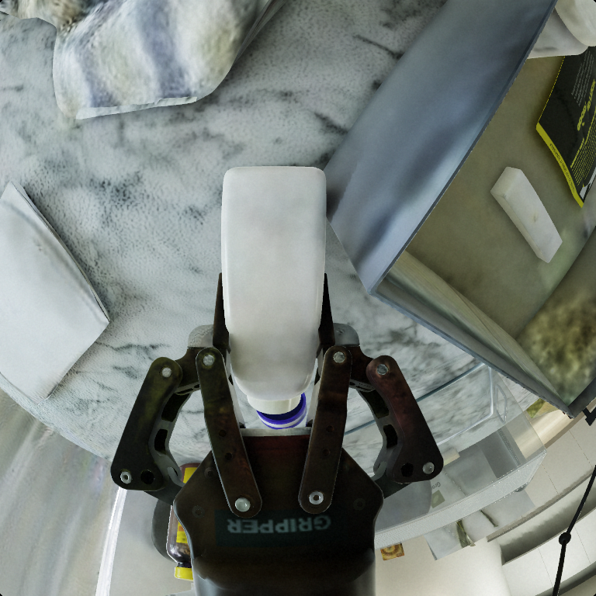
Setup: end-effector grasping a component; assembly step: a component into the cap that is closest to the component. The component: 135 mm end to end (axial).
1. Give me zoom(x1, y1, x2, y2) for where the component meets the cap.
zoom(40, 150, 390, 500)
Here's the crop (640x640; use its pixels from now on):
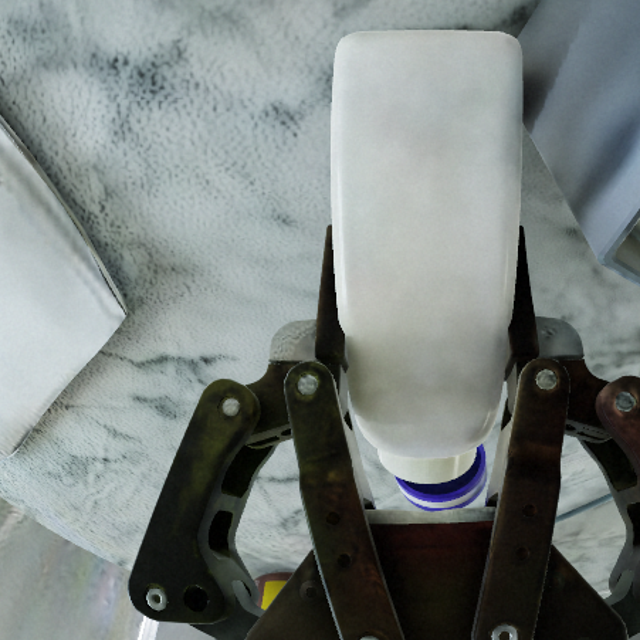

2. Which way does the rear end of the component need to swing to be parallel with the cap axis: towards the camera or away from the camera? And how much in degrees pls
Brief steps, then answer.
Leading end at (426, 448)
50 mm back along its center line: (425, 327)
If it were straight, that would be at (398, 349)
The difference has a component of 18.5 px away from the camera
At about 2.28 px/mm, that's 18.5 / 2.28 = 8.1 mm
Its rear end leans asin(8.1 / 50) = 9° that way, so its leading end points towards the camera
Answer: towards, 9°

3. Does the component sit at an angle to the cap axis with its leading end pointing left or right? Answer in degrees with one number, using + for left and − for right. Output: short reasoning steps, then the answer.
Leading end at (426, 448)
50 mm back along its center line: (425, 327)
If it were straight, that would be at (398, 349)
The difference has a component of 33.2 px right
At about 3.39 px/mm, that's 33.2 / 3.39 = 9.8 mm
Its rear end leans asin(9.8 / 50) = 11° that way, so its leading end points left
Answer: 11

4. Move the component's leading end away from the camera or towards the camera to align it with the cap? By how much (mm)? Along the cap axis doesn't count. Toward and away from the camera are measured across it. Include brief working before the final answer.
Leading end at (426, 448), cap at (438, 459)
Gap along the axis ≈ 31.0 mm
Pushed straight in, it lands at (440, 491)
Its miss has a component of 32.2 px towards the camera
Scale that way ≈ 2.03 px/mm
Offset = 32.2 / 2.03 = 15.9 mm
Answer: away, 15.9 mm
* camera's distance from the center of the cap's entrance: 22.5 cm
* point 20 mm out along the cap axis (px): (430, 431)
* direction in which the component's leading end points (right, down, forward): [-0.04, 0.91, 0.41]
